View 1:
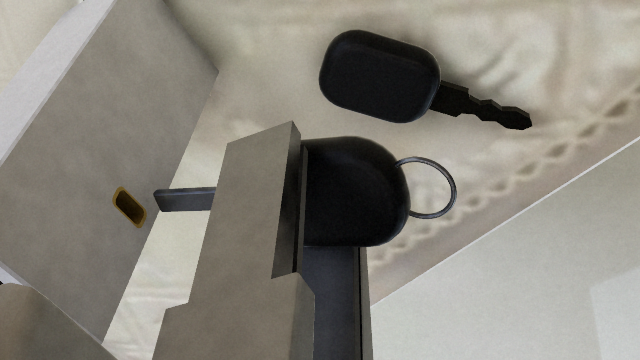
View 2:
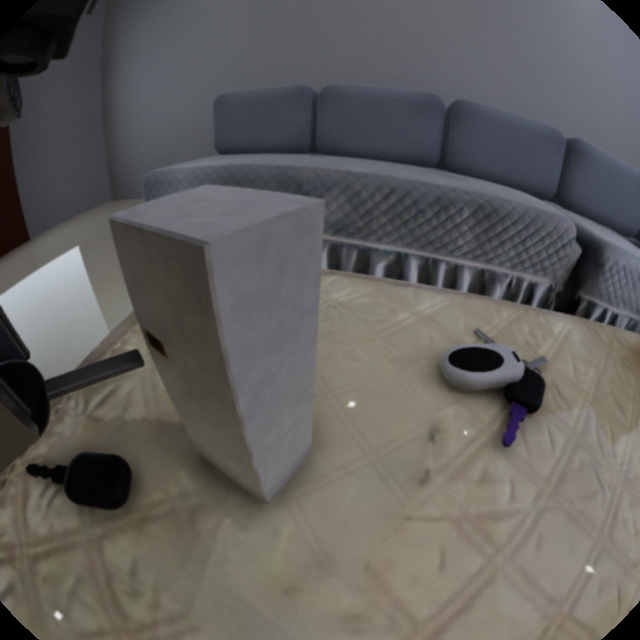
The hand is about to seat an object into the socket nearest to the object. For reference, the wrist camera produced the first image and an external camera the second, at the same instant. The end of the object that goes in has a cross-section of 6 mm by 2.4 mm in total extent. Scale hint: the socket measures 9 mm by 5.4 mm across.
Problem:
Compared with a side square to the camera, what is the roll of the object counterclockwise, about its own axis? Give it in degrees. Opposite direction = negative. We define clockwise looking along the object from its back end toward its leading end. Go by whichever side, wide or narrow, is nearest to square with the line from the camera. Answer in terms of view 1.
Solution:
32
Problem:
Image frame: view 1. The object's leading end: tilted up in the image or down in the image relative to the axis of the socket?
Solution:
up
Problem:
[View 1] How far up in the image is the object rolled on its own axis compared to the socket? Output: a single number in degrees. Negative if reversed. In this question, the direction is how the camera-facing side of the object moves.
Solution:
13
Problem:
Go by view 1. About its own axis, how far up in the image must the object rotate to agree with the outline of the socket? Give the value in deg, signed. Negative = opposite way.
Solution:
-13
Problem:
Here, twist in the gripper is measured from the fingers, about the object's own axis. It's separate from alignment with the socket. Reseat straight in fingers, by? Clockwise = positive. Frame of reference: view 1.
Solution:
-15°
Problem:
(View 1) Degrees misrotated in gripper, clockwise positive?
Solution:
+15°
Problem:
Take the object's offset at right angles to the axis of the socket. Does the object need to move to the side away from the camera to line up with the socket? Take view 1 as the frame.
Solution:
No
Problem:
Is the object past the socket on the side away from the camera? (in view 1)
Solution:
Yes
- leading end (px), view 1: [158, 200]
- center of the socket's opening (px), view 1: [130, 207]
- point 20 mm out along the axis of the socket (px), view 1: [191, 182]
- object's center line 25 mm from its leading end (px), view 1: [241, 197]
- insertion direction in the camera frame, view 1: [-0.84, 0.31, 0.45]
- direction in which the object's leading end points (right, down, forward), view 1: [-0.88, 0.05, 0.47]
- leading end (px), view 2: [141, 357]
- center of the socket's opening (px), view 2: [155, 343]
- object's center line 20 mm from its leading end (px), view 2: [78, 379]
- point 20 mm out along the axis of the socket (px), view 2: [97, 384]
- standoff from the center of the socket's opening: 4.3 mm
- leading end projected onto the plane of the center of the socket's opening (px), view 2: [152, 349]
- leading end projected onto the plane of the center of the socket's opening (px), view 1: [145, 205]
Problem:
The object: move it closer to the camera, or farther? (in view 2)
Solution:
Closer
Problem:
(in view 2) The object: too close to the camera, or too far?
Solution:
Too far
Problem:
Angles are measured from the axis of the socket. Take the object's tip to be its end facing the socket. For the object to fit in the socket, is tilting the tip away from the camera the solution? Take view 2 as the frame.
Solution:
Yes
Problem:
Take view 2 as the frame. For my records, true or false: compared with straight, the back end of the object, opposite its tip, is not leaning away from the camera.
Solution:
False
